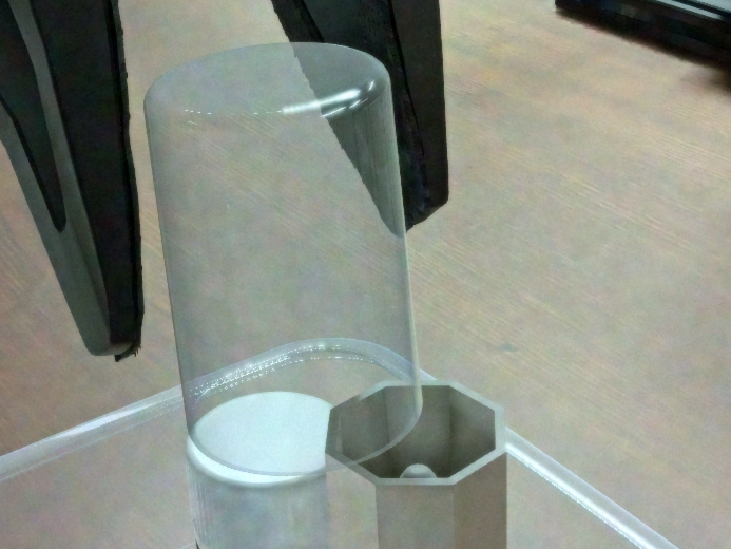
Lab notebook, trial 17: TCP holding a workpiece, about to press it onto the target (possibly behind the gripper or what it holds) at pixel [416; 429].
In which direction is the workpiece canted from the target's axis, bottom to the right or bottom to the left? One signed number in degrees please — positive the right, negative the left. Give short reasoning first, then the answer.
Bottom at (304, 410)
30 mm back along its center line: (280, 204)
If it were straight, that would be at (288, 210)
The difference has a component of 8.1 px to the left
At about 8.04 px/mm, that's 8.1 / 8.04 = 1.0 mm
Its back end leans asin(1.0 / 30) = 2° that way, so its bottom points to the right
Answer: 2
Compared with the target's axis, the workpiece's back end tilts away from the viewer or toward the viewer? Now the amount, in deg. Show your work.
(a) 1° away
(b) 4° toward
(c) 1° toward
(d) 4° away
If it were straight, the workpiece would be seen about 55° from end-on
It's seen about 59° from end-on
Its back end leans 59 - 55 = 4° away from the viewer, so its bottom points toward the viewer
Answer: d
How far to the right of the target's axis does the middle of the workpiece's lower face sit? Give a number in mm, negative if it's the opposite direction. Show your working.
Bottom at (304, 410), target at (416, 429)
Gap along the axis ≈ 4.6 mm
Pushed straight on, it lands at (307, 438)
Its miss has a component of 109.3 px to the left
Scale that way ≈ 7.37 px/mm
Offset = 109.3 / 7.37 = 14.8 mm
Answer: -14.8
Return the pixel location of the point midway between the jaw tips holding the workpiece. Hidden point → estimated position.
(281, 256)
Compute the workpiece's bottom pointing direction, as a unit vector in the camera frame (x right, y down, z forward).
[0.09, 0.90, 0.44]
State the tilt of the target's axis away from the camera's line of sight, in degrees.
54
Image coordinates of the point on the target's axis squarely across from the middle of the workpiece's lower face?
(415, 401)
